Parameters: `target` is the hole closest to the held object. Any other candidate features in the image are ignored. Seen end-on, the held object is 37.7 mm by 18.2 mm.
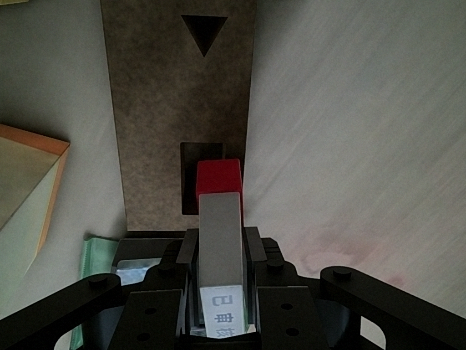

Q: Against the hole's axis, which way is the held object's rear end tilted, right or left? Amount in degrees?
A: Left, 1°

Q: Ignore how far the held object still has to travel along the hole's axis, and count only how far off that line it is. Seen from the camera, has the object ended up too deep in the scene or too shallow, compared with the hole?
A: Too deep

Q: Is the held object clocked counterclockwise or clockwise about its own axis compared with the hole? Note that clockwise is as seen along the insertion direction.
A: Counterclockwise

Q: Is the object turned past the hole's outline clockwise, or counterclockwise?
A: counterclockwise

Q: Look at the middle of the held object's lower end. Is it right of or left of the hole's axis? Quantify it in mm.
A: Right, 8 mm

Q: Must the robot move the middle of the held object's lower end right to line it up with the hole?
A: No

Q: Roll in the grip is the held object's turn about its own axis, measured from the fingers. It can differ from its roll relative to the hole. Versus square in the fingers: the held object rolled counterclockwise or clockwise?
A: Counterclockwise

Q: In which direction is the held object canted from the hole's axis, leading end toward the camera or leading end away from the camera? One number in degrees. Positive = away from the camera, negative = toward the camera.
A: -5

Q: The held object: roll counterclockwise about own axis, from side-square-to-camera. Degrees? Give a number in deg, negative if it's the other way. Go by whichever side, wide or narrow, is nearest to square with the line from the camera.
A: 3
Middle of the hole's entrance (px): [202, 180]
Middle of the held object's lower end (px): [221, 193]
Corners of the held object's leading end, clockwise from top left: [197, 160], [239, 158], [241, 222], [205, 224]
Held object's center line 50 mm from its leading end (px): [223, 281]
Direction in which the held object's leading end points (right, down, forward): [-0.04, -0.58, 0.81]
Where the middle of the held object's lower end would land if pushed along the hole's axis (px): [220, 187]
